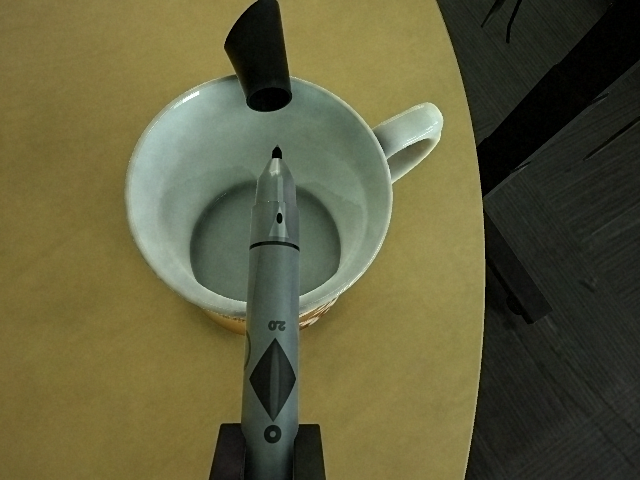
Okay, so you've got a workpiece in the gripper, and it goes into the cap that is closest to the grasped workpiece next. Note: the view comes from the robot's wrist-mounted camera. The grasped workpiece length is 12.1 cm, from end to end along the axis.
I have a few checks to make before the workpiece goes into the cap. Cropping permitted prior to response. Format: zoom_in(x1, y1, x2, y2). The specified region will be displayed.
zoom_in(140, 70, 330, 260)
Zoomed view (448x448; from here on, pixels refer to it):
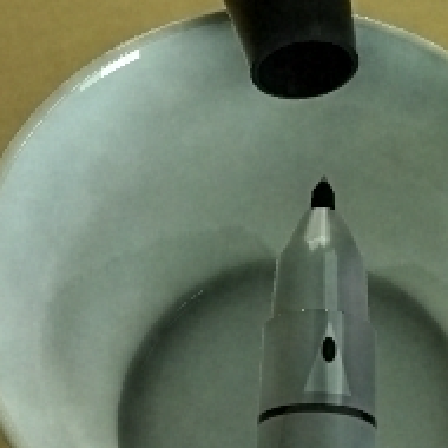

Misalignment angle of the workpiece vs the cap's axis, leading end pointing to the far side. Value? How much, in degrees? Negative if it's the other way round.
4

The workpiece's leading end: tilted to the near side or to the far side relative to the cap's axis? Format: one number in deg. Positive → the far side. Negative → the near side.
4

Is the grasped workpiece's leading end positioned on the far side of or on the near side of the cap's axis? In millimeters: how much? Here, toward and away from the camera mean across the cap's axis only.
2.7 mm to the near side

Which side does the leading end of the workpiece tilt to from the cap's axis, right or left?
Right

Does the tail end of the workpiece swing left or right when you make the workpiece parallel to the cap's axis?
Right
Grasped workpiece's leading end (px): [323, 174]
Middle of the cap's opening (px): [305, 69]
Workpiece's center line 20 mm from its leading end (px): [320, 305]
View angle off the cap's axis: 57 deg
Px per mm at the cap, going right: 6.8
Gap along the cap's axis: 18.7 mm
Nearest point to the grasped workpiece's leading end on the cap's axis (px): [324, 183]
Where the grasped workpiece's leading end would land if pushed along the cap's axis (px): [304, 58]
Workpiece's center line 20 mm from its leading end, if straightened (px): [345, 307]
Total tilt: 10 deg
